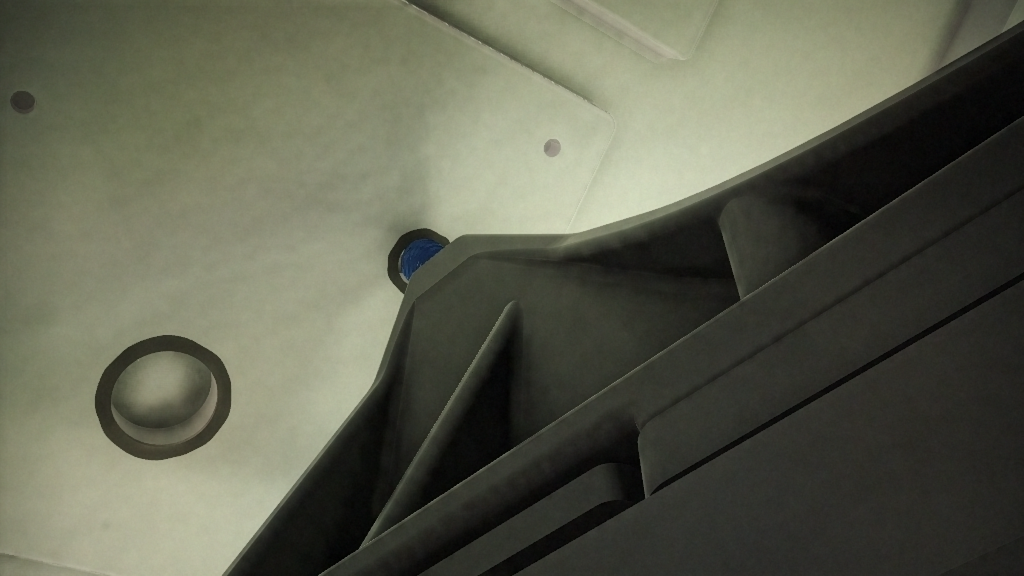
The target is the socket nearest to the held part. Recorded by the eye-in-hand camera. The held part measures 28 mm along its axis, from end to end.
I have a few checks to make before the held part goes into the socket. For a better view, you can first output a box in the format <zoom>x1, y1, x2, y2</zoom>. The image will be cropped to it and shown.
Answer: <zoom>360, 210, 470, 320</zoom>
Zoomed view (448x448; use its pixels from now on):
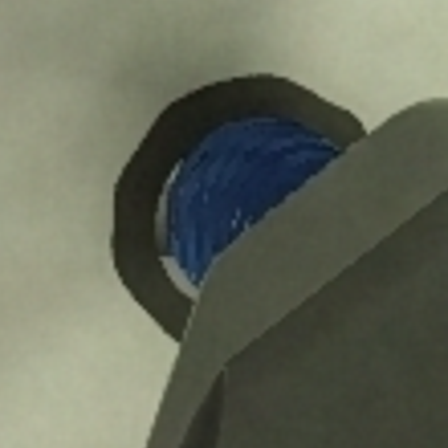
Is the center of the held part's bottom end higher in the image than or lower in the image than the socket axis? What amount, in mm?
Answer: higher, 2.1 mm
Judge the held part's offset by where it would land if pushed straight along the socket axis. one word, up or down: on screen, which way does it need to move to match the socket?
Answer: down
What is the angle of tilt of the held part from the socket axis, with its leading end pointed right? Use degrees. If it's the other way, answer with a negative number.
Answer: 1
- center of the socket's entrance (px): [252, 219]
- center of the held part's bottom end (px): [253, 207]
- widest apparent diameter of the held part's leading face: 197 px
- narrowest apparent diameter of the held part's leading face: 180 px
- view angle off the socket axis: 24 degrees
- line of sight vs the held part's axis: 23 degrees
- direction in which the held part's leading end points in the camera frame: [-0.39, -0.27, 0.88]
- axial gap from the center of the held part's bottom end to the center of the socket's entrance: 5.2 mm
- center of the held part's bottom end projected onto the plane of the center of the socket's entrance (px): [214, 177]
